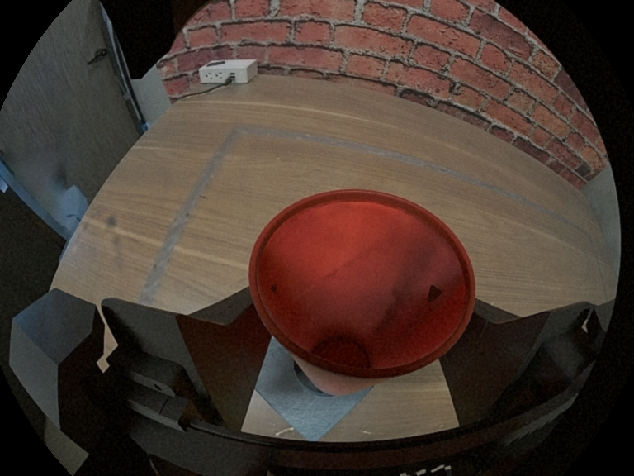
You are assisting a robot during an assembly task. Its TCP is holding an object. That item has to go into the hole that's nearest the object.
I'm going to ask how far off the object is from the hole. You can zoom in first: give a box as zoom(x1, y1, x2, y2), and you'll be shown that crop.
zoom(200, 156, 520, 476)
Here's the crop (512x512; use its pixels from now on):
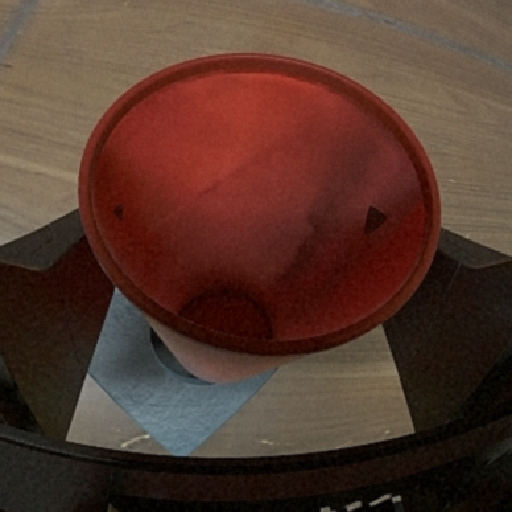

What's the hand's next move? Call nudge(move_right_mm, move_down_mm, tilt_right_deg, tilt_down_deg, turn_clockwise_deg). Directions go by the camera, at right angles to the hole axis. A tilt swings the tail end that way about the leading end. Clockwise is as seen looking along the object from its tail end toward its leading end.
nudge(-7.6, -0.9, 6, 16, 0)

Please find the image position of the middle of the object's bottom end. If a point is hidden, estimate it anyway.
(222, 335)

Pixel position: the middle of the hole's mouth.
(205, 333)

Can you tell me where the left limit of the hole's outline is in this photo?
(150, 333)

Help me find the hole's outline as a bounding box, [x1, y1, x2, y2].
[150, 281, 257, 385]

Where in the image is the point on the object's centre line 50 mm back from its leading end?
(231, 305)

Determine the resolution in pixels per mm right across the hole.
1.9

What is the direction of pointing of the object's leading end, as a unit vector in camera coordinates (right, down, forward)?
[0.01, 0.71, 0.71]

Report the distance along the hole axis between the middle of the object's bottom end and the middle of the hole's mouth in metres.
Hard to tell from nearly end-on: probably 0.0050 to 0.0270 m. A side view would settle it.

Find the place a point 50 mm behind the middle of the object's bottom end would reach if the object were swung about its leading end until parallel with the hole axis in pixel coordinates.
(247, 338)

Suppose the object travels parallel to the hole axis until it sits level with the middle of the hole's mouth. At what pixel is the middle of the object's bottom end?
(219, 334)
